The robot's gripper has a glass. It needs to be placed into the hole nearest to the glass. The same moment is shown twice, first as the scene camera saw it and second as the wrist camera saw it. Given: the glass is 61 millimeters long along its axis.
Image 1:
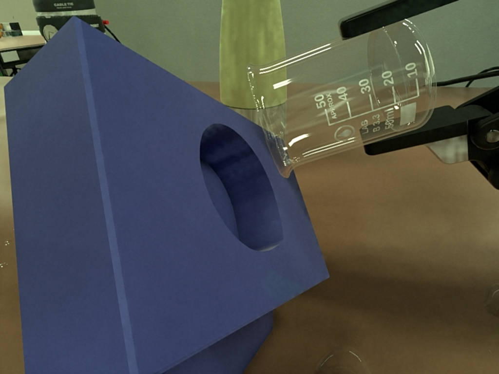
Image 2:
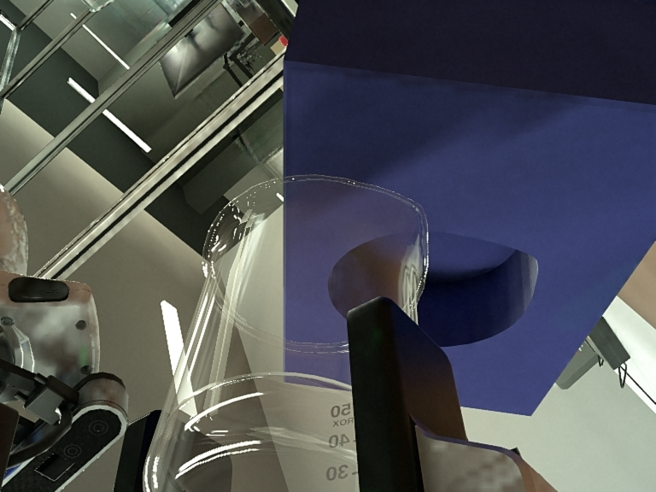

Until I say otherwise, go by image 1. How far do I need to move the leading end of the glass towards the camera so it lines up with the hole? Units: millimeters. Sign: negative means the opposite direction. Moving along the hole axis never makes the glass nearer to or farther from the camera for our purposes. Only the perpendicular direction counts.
26.4
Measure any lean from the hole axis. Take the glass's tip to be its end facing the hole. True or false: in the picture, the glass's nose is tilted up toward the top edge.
True
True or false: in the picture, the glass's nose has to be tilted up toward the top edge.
False
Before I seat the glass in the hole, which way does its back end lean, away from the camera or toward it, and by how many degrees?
Away from the camera, by 13 degrees.
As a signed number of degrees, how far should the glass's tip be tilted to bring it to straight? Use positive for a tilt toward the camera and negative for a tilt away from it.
-13°
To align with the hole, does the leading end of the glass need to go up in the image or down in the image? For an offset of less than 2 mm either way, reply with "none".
Down
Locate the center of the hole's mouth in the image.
(247, 189)
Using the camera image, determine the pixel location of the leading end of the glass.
(266, 126)
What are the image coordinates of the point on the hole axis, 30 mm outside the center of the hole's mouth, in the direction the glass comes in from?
(323, 156)
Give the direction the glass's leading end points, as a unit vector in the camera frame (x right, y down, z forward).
[-0.94, 0.28, 0.19]
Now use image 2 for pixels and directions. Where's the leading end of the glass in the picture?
(322, 265)
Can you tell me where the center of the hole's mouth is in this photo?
(434, 294)
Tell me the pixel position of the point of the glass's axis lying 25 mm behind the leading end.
(313, 347)
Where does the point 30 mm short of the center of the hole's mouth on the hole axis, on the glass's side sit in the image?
(431, 407)
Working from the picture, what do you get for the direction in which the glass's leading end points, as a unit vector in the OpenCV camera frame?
[0.06, -0.59, 0.80]
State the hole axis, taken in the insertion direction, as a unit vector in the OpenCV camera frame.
[0.12, -0.78, 0.62]
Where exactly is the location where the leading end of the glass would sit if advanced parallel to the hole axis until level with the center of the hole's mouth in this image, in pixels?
(327, 235)
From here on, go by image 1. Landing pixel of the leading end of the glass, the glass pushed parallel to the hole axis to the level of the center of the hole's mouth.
(250, 135)
